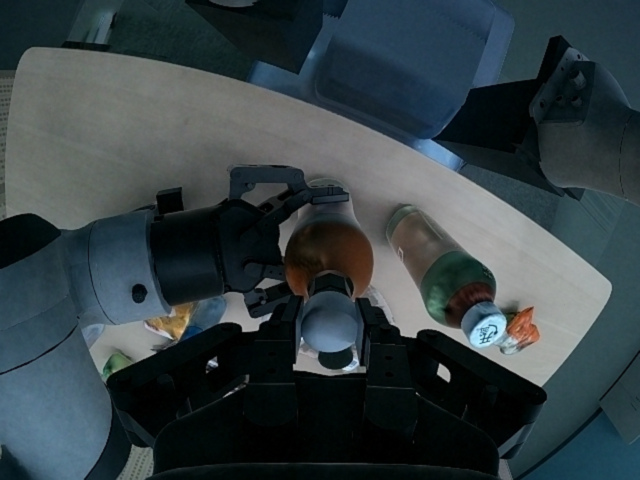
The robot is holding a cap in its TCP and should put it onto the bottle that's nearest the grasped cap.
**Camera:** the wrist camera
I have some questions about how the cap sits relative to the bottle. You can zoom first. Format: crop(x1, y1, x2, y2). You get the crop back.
crop(290, 260, 390, 360)
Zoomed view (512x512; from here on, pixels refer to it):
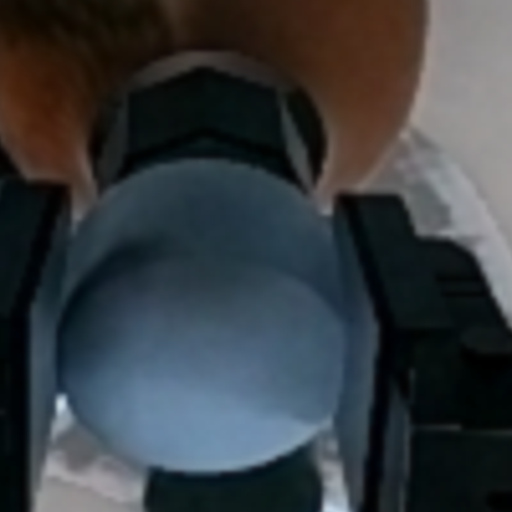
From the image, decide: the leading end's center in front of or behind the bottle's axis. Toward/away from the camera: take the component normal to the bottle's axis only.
Behind
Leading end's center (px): (203, 269)
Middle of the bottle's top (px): (207, 220)
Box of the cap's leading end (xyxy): [67, 154, 341, 372]
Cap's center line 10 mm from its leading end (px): (203, 327)
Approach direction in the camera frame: [0.00, -0.38, 0.93]
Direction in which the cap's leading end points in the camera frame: [0.04, -0.38, 0.92]
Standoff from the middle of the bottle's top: 5 mm
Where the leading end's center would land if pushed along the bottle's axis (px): (202, 241)
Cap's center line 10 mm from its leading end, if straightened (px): (206, 327)
